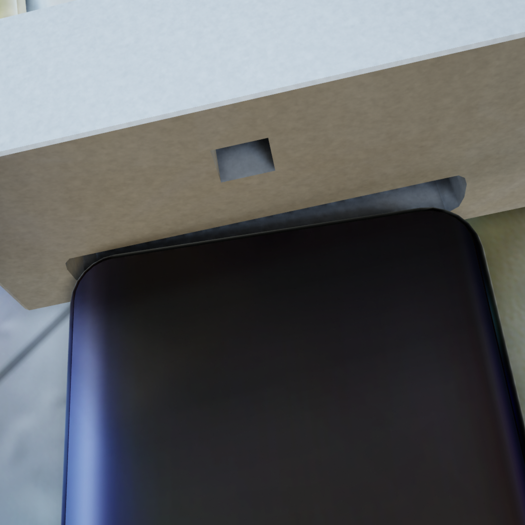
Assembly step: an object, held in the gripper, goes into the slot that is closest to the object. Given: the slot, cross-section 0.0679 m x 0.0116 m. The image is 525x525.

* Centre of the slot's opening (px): (264, 234)
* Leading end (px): (264, 237)
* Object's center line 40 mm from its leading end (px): (288, 499)
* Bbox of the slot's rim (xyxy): [60, 173, 469, 289]
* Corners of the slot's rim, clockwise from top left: (60, 260), (469, 173), (461, 210), (84, 289)
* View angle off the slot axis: 60.5°
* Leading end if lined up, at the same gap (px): (267, 250)
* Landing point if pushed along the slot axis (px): (261, 221)
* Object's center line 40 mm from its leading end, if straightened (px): (313, 493)

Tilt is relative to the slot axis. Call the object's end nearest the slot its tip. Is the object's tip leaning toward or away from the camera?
It's leaning toward the camera.

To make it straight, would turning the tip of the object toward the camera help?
No

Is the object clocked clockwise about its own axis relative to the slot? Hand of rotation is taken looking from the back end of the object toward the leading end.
No

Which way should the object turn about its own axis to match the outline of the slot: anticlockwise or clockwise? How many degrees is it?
Clockwise, 3.4°

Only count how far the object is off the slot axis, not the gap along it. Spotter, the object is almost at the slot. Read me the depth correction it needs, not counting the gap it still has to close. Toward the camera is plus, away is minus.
-4 mm

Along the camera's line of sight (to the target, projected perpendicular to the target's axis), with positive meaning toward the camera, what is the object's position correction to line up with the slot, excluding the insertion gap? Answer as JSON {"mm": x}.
{"mm": -4}
